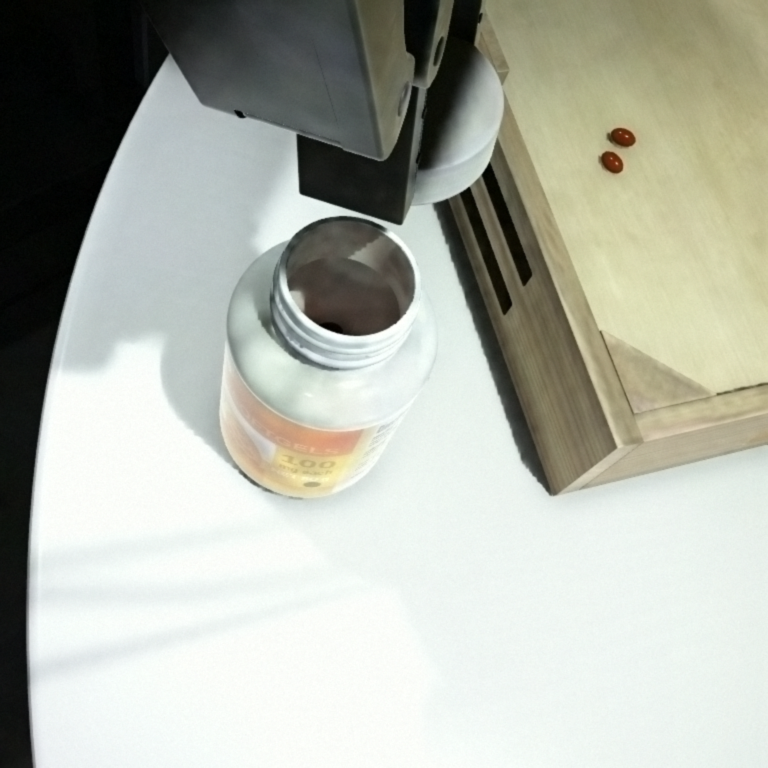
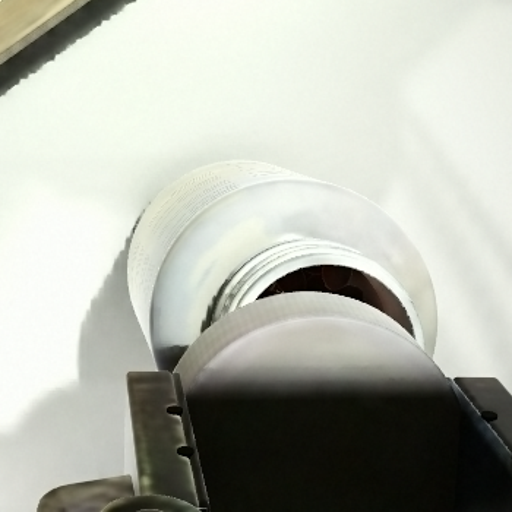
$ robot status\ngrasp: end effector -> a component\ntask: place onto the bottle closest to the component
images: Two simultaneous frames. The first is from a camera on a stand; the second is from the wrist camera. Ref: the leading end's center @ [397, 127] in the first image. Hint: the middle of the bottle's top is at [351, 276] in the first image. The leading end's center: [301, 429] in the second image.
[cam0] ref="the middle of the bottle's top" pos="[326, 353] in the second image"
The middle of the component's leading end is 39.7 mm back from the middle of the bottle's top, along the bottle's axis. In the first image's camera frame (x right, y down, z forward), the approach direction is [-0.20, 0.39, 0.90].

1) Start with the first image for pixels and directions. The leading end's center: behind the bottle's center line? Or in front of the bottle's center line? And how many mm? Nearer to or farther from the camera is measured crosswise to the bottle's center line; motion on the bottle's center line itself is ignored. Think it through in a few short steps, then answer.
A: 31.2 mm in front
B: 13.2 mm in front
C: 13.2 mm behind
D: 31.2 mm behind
The first image: leading end at [397, 127], bottle at [351, 276]
The second image: leading end at [301, 429], bottle at [326, 353]
Let g be the gap along the axis, d the offset away from the first image's camera, and s the offset to the right in the first image
s ≈ -0.6 mm
In the first image it looks 31.9 mm out along the axis: 0.52 g + 0.85 d = 31.9
In the second image it looks 4.7 mm out along the axis: 0.32 g - 0.64 d - 0.7 s = 4.7
Solving: g = 39.8 mm, d = 13.2 mm
Answer: C
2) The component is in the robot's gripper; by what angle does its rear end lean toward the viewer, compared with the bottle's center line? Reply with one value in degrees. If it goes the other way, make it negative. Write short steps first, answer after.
Leading end at [397, 127]
10 mm back along its center line: [404, 91]
If it were straight, that would be at [408, 94]
The difference has a component of 0.7 px away from the viewer
At about 3.94 px/mm, that's 0.7 / 3.94 = 0.2 mm
Its rear end leans asin(0.2 / 10) = 1° that way, so its leading end points toward the viewer
Answer: -1
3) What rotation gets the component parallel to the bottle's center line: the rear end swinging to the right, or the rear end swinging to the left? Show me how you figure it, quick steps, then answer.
Leading end at [397, 127]
10 mm back along its center line: [404, 91]
If it were straight, that would be at [408, 94]
The difference has a component of 4.9 px to the left
At about 5.15 px/mm, that's 4.9 / 5.15 = 1.0 mm
Its rear end leans asin(1.0 / 10) = 6° that way, so its leading end points to the right
Answer: right
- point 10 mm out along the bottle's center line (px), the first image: [358, 254]
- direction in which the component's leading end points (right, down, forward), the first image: [-0.11, 0.44, 0.89]
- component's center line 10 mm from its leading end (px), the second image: [317, 458]
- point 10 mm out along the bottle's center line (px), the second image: [340, 367]
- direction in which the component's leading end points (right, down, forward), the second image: [0.01, -0.16, 0.99]
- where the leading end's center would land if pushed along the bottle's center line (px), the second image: [250, 362]
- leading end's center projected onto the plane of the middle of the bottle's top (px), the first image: [363, 232]
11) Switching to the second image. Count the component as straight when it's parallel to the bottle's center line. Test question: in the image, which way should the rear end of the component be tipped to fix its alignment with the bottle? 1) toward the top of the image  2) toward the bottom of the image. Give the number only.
1
